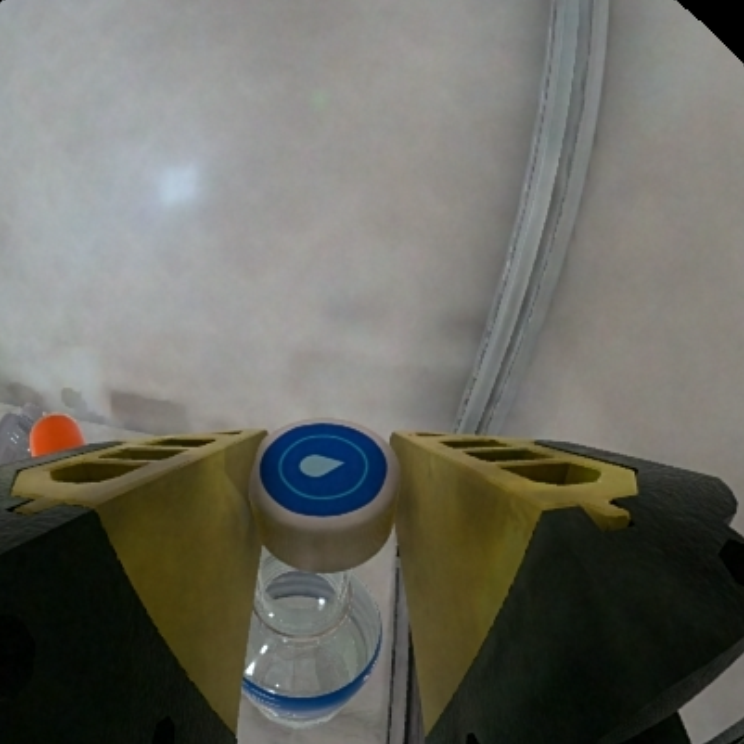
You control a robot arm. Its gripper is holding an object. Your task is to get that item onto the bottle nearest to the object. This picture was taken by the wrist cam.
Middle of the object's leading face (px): [323, 511]
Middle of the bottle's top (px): [301, 568]
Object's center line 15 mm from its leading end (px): [323, 465]
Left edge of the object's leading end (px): [255, 508]
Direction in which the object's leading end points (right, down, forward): [-0.02, 0.76, 0.65]
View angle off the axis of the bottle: 28.2°
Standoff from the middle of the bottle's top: 23 mm
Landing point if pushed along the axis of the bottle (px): [318, 562]
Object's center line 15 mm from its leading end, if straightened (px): [329, 464]
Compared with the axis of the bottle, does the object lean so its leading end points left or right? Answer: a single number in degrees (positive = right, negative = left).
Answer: 4.2
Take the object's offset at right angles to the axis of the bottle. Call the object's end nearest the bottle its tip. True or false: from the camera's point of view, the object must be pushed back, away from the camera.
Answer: False
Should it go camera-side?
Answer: Yes.
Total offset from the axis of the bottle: 5 mm
